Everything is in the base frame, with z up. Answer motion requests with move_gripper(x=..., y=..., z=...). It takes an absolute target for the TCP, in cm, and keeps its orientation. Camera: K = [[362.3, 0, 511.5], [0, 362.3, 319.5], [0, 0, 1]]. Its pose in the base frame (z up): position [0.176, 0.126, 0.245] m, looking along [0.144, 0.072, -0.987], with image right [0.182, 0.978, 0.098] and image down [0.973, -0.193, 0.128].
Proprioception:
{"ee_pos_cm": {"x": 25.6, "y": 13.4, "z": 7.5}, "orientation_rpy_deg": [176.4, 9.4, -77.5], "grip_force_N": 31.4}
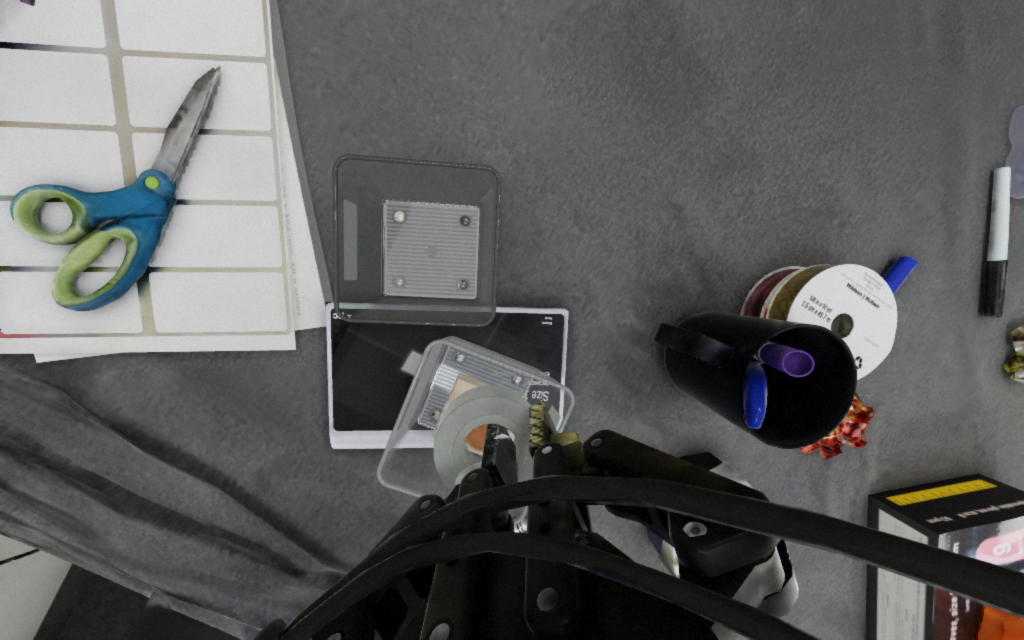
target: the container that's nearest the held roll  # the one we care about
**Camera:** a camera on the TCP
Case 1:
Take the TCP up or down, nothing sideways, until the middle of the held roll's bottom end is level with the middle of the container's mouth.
move_gripper(x=25.6, y=13.4, z=4.2)
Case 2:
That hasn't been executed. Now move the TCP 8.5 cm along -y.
move_gripper(x=25.6, y=4.9, z=7.5)
